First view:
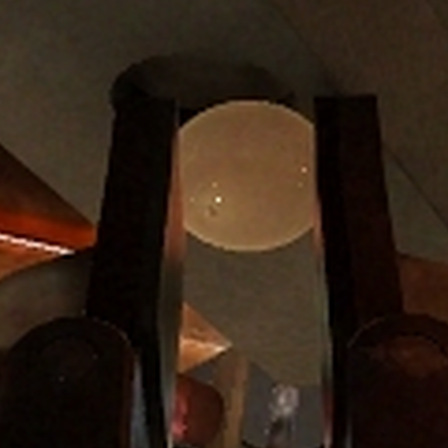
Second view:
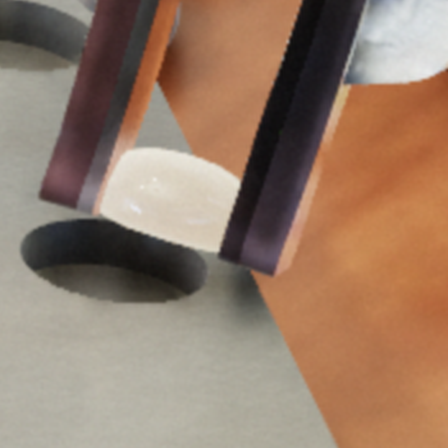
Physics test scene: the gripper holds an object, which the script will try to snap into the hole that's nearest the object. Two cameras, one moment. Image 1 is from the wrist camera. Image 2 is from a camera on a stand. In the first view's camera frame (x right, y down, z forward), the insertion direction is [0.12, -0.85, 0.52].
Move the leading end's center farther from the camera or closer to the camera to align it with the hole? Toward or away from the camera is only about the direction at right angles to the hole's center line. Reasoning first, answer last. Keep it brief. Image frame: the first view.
The first view: leading end at (248,155), hole at (203,105)
The second view: leading end at (164,237), hole at (114,260)
Let g be the gap along the axis, d the offset away from the first view's camera, and s the offset to the right in the first view
s ≈ 5.8 mm
In the first view it looks 5.1 mm out along the axis: 0.85 g + 0.52 d - 0.01 s = 5.1
In the second view it looks 3.7 mm out along the axis: 0.9 g - 0.42 d - 0.11 s = 3.7
Solving: g = 5.4 mm, d = 1.2 mm
Final answer: Closer

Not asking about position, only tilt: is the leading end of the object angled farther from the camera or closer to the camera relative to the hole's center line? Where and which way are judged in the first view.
Farther
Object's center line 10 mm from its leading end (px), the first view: (246,210)
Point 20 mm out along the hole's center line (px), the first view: (184,258)
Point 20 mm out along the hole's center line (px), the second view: (139,109)
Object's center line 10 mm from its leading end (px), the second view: (189,156)
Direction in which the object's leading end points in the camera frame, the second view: [-0.30, 0.95, 0.03]
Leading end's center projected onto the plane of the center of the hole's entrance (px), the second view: (157,277)
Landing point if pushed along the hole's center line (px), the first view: (252,116)
